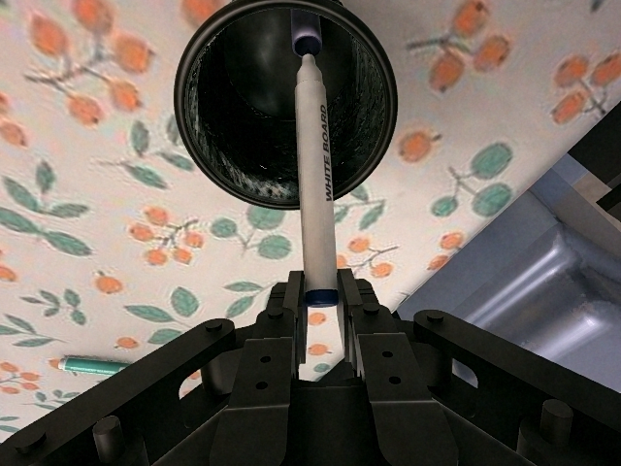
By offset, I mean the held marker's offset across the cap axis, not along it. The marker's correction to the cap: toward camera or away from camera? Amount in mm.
Away from camera, 1.8 mm.
